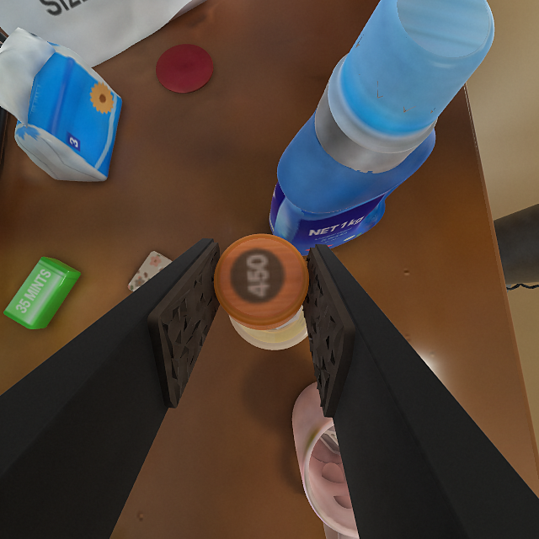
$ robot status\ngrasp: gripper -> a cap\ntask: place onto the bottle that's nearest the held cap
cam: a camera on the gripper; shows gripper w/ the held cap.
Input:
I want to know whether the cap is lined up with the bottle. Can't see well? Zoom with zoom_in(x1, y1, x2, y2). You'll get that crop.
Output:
zoom_in(210, 220, 360, 370)
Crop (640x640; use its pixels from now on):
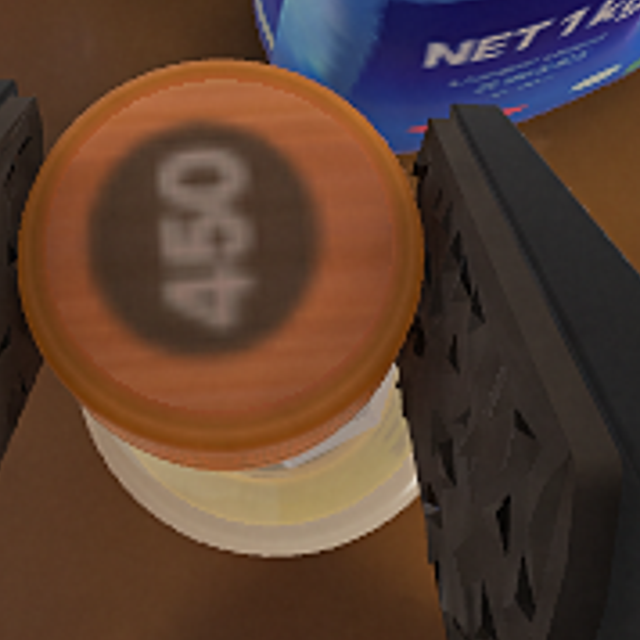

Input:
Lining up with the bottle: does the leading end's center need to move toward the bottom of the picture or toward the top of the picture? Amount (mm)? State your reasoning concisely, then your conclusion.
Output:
Leading end at (227, 294), bottle at (282, 340)
Gap along the axis ≈ 14.4 mm
Pushed straight on, it lands at (231, 303)
Its miss has a component of 36.4 px toward the top of the picture
Scale that way ≈ 9.38 px/mm
Offset = 36.4 / 9.38 = 3.9 mm
Answer: 3.9 mm down

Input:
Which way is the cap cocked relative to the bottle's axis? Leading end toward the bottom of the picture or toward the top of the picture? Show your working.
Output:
Leading end at (227, 294)
10 mm back along its center line: (223, 266)
If it were straight, that would be at (223, 285)
The difference has a component of 19.2 px toward the top of the picture
At about 12.1 px/mm, that's 19.2 / 12.1 = 1.6 mm
Its rear end leans asin(1.6 / 10) = 9° that way, so its leading end points toward the bottom of the picture
Answer: down

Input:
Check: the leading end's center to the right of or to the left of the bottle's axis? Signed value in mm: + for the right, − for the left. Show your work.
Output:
Leading end at (227, 294), bottle at (282, 340)
Gap along the axis ≈ 14.4 mm
Pushed straight on, it lands at (231, 303)
Its miss has a component of 51.0 px to the left
Scale that way ≈ 9.33 px/mm
Offset = 51.0 / 9.33 = 5.5 mm
Answer: -5.5

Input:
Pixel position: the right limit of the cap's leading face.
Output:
(399, 294)

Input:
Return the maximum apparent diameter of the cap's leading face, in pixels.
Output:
344

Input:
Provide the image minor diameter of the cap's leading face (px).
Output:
334

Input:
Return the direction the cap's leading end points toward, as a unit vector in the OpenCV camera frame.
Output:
[0.00, 0.31, 0.95]

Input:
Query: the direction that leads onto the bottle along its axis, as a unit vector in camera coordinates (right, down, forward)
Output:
[0.00, 0.16, 0.99]

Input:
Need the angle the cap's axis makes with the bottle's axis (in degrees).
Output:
9
